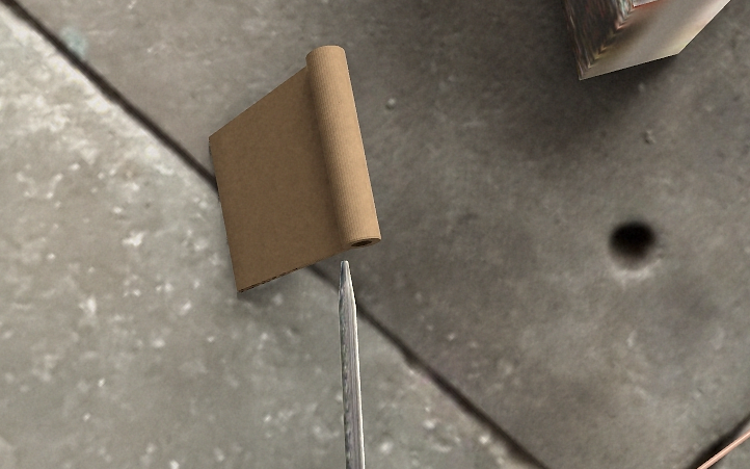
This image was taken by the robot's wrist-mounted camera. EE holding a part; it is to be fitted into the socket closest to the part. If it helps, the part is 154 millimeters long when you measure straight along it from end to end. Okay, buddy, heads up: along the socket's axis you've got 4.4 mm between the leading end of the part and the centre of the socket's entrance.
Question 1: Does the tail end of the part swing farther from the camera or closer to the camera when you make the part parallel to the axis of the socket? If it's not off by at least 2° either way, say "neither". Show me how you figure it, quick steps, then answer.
If it were straight, the part would be seen about 80° from end-on
It's seen about 65° from end-on
Its tail end leans 80 - 65 = 15° closer to the camera, so its leading end points farther from the camera
Answer: farther
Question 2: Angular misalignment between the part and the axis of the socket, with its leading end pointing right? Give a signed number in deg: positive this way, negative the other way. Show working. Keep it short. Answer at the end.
Leading end at (344, 261)
50 mm back along its center line: (353, 427)
If it were straight, that would be at (376, 427)
The difference has a component of 21.6 px left
At about 3.5 px/mm, that's 21.6 / 3.5 = 6.2 mm
Its tail end leans asin(6.2 / 50) = 7° that way, so its leading end points right
Answer: 7
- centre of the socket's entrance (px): (361, 243)
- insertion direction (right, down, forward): [-0.19, -0.98, 0.04]
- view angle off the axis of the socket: 78°
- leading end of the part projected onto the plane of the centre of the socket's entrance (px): (341, 247)
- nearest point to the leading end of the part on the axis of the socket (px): (364, 258)
